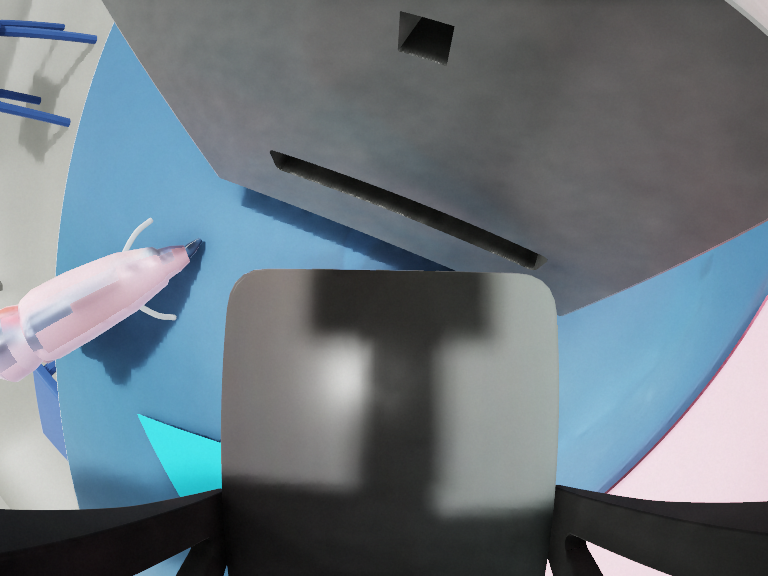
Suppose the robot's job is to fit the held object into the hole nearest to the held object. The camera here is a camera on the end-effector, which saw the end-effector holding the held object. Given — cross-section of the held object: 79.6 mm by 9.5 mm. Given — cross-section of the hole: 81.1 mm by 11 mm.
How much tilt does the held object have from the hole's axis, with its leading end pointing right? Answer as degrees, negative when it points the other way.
-22
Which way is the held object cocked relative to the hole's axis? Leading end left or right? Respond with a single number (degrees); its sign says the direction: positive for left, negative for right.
22
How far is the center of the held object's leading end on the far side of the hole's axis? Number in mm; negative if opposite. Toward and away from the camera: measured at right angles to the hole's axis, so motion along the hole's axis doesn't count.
-4
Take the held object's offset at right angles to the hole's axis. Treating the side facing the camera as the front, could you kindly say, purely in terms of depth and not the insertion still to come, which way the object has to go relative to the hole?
Toward the back
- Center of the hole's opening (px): [402, 206]
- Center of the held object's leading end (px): [393, 273]
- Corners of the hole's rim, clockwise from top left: [268, 148], [550, 259], [534, 271], [277, 169]
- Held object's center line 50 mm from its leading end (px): [389, 483]
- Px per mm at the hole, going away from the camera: 1.6
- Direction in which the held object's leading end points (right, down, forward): [0.02, -0.97, 0.22]
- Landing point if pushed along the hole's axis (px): [422, 208]
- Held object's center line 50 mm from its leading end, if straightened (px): [307, 466]
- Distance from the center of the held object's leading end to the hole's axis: 6 mm
